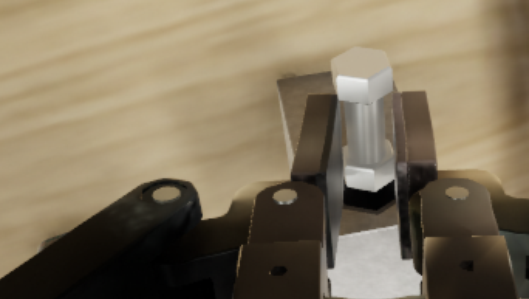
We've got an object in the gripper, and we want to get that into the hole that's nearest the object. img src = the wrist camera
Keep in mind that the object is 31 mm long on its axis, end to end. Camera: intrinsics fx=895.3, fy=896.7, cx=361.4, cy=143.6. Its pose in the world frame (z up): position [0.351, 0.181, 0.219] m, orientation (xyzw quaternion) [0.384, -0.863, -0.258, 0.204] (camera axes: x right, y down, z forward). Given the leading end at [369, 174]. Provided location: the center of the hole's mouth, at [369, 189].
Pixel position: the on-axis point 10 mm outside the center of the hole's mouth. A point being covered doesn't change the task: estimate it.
[367, 157]
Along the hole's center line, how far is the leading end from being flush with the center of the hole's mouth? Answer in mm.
10 mm
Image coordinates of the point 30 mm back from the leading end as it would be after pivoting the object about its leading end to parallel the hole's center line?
[360, 65]
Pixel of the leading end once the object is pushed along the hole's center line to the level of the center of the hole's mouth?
[371, 207]
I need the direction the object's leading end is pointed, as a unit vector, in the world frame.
[-0.82, 0.58, -0.02]
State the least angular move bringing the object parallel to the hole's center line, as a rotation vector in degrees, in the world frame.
[1, 1, 0]
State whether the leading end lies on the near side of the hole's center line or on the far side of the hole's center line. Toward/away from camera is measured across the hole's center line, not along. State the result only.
near side
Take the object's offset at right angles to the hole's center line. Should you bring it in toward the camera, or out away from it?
Out away from it
